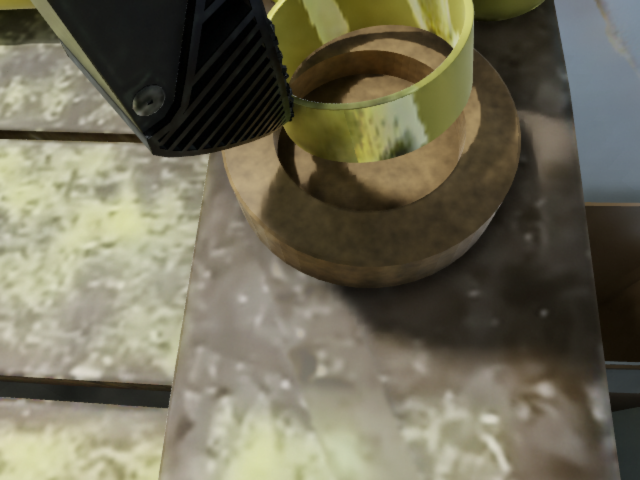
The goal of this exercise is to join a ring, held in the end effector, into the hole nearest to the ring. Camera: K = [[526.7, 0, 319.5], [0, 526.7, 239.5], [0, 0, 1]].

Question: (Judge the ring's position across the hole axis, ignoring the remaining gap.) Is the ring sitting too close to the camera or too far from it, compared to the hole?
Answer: Too far
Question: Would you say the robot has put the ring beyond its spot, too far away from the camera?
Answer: Yes
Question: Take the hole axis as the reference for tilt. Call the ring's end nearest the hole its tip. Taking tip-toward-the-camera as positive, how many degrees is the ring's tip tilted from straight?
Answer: 7 degrees
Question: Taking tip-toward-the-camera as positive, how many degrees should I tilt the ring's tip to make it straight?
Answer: -7 degrees
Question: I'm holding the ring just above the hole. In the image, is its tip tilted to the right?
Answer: Yes
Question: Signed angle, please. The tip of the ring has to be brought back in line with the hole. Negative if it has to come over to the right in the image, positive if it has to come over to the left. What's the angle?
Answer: 11°
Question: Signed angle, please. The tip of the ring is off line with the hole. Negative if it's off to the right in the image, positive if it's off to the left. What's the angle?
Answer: -11°
